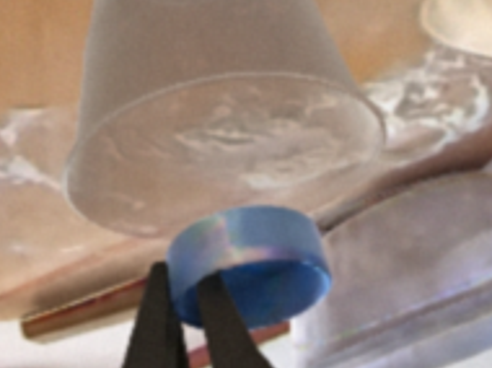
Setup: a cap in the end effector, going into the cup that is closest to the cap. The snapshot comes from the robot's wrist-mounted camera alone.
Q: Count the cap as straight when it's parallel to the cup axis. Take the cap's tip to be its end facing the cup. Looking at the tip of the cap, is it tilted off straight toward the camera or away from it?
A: Away

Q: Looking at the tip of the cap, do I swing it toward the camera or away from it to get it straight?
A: Toward
